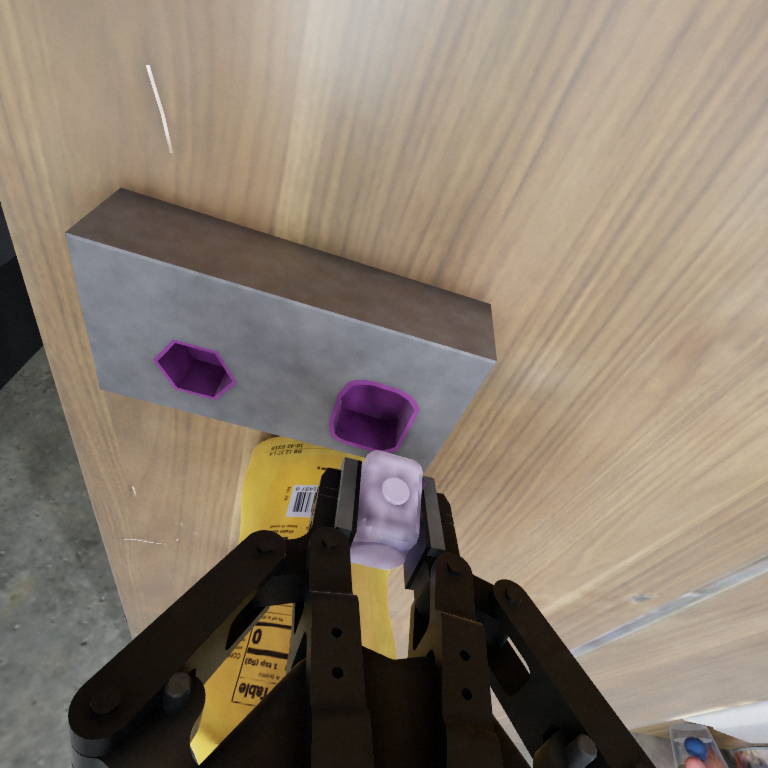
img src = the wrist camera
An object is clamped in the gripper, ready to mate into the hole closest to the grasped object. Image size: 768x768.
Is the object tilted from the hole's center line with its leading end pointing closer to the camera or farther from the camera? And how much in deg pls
Closer, 4°
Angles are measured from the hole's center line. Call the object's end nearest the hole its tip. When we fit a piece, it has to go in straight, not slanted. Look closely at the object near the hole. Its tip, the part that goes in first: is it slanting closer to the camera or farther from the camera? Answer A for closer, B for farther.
A
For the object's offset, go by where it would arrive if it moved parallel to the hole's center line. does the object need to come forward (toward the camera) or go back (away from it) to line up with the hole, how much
forward, 1.9 mm
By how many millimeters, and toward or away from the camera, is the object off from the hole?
1.9 mm away from the camera.
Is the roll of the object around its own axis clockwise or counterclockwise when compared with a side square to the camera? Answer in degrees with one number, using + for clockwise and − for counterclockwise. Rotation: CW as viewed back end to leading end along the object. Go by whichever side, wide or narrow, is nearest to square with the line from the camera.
14
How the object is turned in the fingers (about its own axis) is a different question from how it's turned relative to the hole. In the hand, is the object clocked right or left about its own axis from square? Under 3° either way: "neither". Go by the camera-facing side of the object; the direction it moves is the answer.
neither
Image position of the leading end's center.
[385, 471]
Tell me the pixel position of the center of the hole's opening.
[371, 419]
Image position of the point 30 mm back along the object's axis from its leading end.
[377, 546]
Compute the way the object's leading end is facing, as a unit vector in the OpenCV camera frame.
[0.10, -0.74, 0.66]
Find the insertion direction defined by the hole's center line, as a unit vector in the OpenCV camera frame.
[0.10, -0.70, 0.71]
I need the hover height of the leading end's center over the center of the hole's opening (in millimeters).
24.3 mm
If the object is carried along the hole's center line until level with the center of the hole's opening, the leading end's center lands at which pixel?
[391, 424]
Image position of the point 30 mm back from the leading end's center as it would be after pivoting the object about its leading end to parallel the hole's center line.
[377, 543]
